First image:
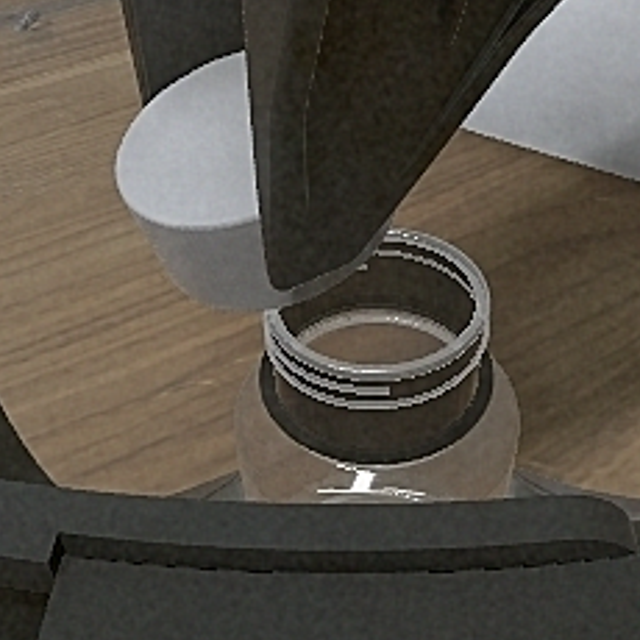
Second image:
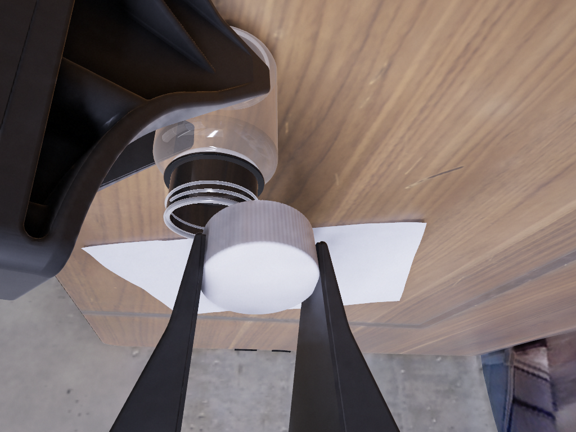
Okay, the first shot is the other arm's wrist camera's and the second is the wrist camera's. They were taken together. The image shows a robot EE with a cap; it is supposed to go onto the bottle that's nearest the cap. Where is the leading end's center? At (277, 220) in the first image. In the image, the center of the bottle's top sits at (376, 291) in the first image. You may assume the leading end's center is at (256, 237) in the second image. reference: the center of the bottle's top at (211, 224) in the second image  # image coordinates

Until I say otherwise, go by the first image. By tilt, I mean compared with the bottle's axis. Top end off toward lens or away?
toward
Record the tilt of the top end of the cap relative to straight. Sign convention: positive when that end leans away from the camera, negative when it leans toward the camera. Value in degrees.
-9°
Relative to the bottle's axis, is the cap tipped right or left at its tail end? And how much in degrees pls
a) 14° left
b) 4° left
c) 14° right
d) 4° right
a
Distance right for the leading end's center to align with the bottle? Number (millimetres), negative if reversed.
+13.9
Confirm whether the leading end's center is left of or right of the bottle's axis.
left
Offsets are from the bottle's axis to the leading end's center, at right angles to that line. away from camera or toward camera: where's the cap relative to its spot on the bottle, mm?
away from camera, 9.0 mm
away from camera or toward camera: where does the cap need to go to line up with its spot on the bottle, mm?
toward camera, 9.0 mm
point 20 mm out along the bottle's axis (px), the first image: (375, 178)
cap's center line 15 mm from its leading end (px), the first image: (243, 146)
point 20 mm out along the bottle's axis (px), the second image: (207, 278)
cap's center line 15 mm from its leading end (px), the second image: (257, 273)
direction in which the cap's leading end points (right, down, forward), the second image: [-0.08, -0.71, 0.70]
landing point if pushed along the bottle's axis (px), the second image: (256, 218)
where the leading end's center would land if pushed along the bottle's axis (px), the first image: (280, 257)
